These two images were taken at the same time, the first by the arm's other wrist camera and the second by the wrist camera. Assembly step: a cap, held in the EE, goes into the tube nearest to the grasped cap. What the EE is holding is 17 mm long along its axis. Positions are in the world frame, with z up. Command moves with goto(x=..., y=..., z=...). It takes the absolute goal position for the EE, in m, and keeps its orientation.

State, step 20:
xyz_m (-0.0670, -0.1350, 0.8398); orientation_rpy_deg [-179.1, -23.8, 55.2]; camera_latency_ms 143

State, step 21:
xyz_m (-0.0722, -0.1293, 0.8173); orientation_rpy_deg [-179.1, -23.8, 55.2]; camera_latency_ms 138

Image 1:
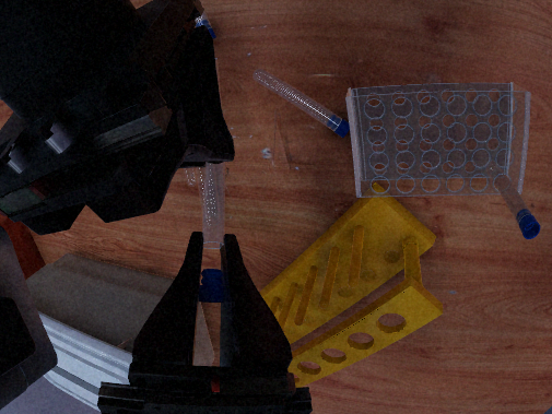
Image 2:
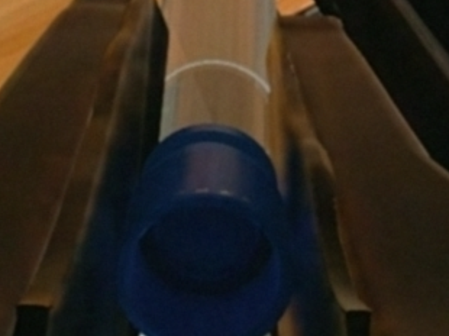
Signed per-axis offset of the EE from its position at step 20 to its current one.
(-0.0052, 0.0057, -0.0225)
